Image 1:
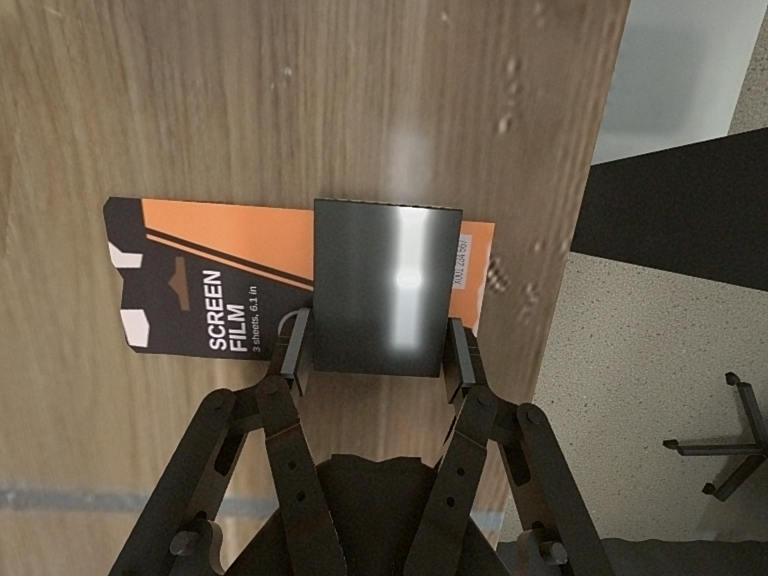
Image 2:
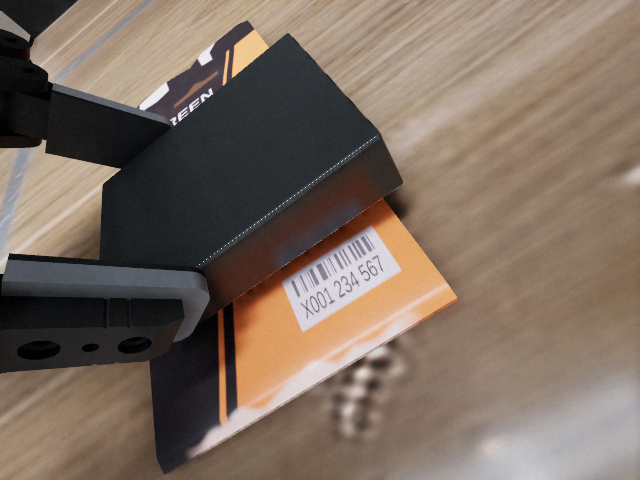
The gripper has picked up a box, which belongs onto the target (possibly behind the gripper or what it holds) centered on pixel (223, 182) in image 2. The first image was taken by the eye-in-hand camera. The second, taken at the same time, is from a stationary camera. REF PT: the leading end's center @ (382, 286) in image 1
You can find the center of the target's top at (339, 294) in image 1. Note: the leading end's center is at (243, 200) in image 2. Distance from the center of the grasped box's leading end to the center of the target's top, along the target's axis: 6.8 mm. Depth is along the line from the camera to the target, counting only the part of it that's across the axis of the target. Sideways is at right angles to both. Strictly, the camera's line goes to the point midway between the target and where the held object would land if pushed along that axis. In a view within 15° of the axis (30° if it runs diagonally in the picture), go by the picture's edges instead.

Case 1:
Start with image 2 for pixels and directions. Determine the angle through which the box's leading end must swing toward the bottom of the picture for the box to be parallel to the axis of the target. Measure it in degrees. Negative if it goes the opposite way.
1
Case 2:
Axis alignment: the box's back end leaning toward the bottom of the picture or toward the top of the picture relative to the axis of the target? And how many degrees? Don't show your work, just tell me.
Down, 1°
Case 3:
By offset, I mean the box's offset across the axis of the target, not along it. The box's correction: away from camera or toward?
Away from the camera.
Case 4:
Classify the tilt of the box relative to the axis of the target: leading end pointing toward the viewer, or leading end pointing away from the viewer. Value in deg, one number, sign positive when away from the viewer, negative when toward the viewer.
-1
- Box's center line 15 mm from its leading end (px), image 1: (382, 294)
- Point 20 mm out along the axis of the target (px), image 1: (334, 305)
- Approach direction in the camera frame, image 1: [-0.03, -0.26, 0.97]
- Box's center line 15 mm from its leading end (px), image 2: (212, 173)
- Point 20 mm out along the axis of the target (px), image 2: (187, 149)
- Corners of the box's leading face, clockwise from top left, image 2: (143, 210), (315, 76), (406, 183), (153, 357)
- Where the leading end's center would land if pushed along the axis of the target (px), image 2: (255, 210)
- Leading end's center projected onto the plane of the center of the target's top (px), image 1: (381, 283)
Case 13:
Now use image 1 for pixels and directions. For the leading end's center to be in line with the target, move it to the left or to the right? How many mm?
Left, 22.7 mm
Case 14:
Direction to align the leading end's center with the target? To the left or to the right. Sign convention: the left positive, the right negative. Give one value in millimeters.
22.7
